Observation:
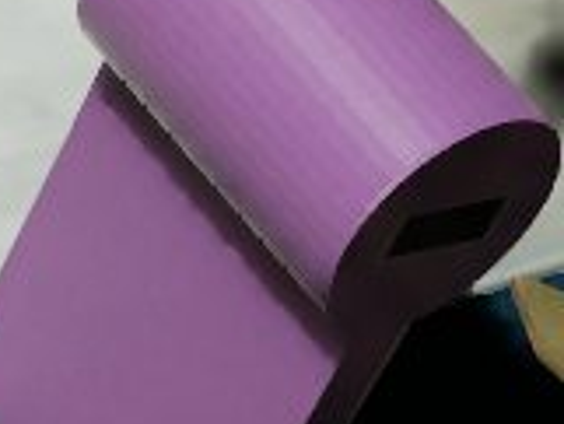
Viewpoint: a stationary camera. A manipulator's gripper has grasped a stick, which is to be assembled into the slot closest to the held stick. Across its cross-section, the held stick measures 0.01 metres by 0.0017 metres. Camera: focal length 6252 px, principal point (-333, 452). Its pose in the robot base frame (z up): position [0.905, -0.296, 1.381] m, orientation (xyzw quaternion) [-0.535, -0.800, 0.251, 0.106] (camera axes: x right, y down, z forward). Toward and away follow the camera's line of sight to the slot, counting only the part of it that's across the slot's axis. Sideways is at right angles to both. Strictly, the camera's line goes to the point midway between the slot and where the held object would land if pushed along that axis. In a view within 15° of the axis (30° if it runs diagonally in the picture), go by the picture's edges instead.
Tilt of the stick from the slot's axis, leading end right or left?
Left

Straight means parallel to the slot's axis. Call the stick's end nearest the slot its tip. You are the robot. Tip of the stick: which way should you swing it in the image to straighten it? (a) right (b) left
a

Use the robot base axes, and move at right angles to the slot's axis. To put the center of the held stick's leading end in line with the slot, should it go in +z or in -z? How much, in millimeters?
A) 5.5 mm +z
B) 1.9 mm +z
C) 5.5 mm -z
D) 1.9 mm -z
D

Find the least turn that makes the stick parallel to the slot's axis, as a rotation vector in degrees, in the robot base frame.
[-5, 3, -5]

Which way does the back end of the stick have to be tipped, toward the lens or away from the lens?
Away from the lens

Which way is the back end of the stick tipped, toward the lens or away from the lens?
Toward the lens

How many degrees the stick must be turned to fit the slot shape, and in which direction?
11° clockwise

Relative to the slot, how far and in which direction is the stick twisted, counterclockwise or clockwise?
It's twisted 11° counterclockwise.

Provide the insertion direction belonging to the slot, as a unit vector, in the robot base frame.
[-0.54, -0.84, 0.00]

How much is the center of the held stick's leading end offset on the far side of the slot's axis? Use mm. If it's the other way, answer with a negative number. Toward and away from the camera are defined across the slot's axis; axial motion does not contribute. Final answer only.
-1.5

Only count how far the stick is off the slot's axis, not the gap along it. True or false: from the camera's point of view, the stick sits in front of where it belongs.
True

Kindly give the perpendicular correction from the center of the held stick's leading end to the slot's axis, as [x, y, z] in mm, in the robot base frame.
[0.7, -0.5, -1.9]
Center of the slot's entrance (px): (445, 227)
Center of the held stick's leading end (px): (514, 281)
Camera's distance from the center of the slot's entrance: 62.0 cm
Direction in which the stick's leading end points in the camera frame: [-0.59, -0.59, 0.54]
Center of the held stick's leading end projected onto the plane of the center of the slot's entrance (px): (453, 212)
